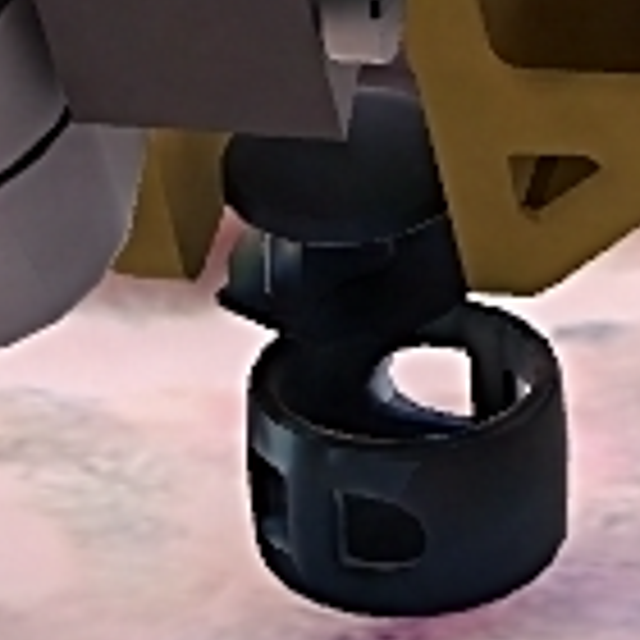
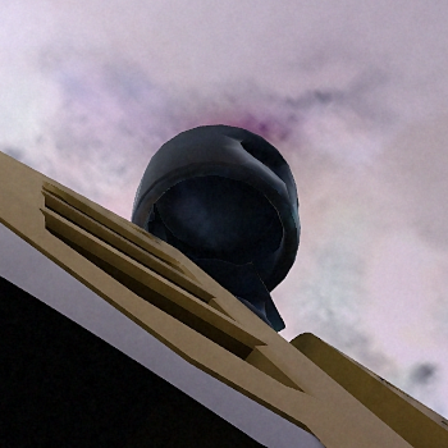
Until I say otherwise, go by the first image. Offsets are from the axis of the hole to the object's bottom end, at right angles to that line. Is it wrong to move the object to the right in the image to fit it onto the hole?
No
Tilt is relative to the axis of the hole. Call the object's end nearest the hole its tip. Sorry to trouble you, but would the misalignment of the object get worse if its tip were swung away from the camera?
Yes
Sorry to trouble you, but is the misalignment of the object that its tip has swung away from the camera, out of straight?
Yes
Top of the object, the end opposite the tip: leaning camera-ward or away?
Camera-ward
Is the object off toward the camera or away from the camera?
away from the camera
